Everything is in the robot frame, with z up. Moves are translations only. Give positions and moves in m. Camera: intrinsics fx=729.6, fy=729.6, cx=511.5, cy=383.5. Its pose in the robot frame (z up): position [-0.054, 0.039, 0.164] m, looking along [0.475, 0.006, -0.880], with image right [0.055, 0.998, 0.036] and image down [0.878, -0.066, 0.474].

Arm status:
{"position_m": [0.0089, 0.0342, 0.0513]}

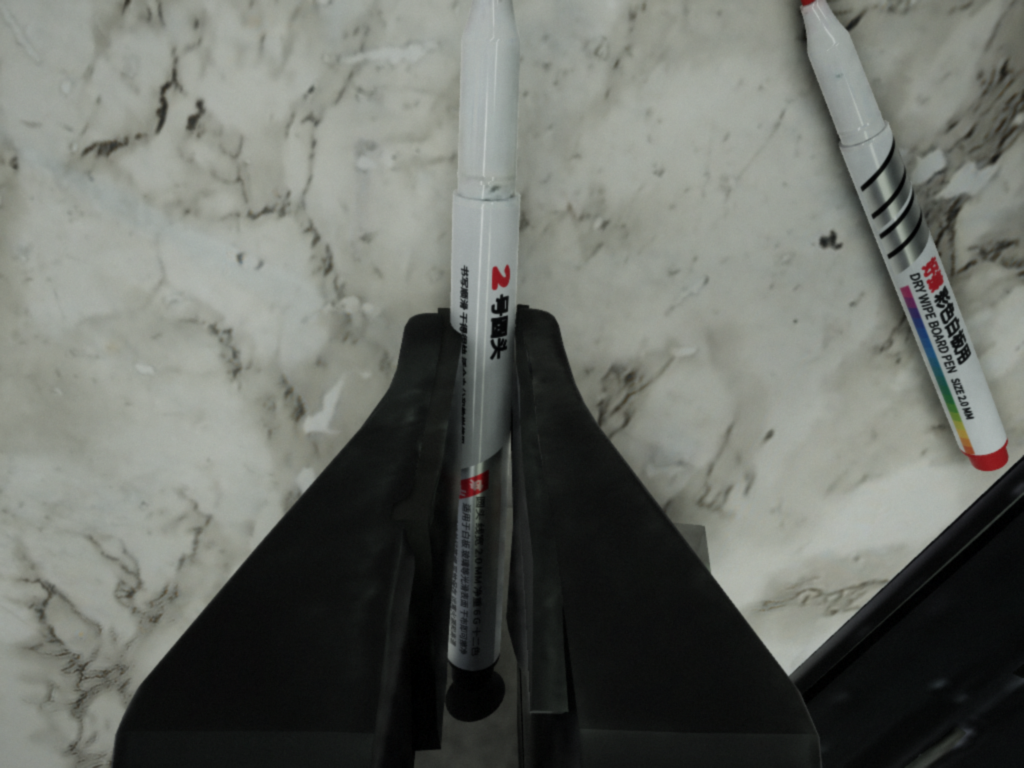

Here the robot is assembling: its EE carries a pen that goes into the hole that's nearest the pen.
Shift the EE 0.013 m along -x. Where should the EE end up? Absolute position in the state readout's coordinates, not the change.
[-0.0041, 0.0342, 0.0513]
